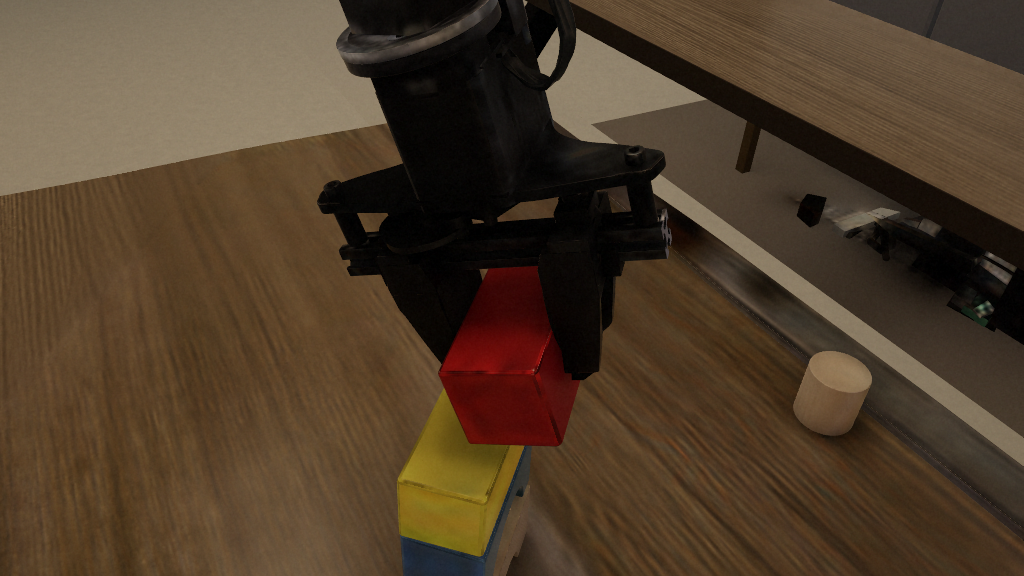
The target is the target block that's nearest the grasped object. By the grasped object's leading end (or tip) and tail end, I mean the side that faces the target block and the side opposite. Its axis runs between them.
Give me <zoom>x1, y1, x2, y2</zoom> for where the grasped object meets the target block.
<zoom>240, 116, 700, 576</zoom>
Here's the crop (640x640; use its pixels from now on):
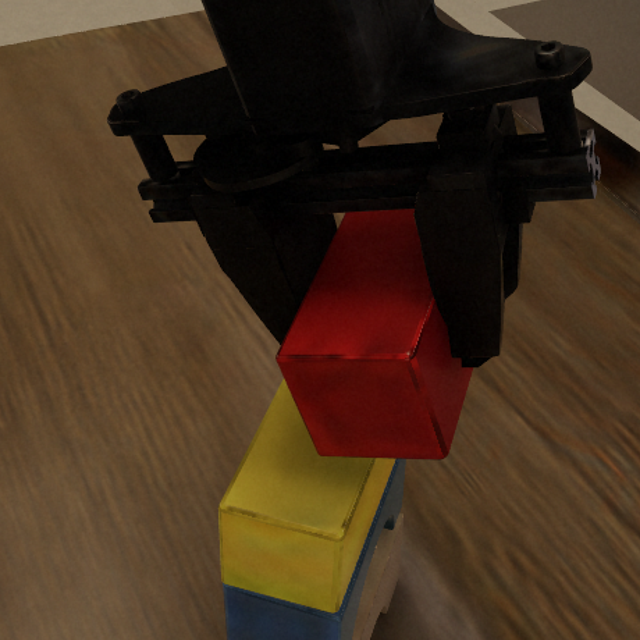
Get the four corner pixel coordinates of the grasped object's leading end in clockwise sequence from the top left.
(389, 279), (501, 275), (447, 463), (316, 458)
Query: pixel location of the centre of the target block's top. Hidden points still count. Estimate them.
(322, 425)
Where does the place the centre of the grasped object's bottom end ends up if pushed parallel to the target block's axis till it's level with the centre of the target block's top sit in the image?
(411, 402)
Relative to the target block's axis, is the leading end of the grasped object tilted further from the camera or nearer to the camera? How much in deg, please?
Nearer, 1 degree
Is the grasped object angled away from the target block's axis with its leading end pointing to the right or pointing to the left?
Right
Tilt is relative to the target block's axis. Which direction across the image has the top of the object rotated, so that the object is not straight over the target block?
Left
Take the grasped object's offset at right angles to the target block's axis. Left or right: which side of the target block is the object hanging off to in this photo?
right
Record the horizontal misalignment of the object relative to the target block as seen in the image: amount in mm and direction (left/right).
21.1 mm right
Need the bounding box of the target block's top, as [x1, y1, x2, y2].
[213, 329, 416, 542]
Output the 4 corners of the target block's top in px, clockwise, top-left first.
(306, 329), (416, 355), (343, 542), (213, 506)
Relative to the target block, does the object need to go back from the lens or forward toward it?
Forward toward the lens, 9.1 mm.
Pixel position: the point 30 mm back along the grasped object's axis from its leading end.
(382, 263)
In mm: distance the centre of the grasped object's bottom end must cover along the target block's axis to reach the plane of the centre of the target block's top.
14.0 mm
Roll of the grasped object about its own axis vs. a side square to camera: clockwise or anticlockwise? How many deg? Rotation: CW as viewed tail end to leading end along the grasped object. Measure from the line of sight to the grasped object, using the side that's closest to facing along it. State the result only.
Clockwise, 27 degrees
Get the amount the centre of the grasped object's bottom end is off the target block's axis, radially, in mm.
23.0 mm
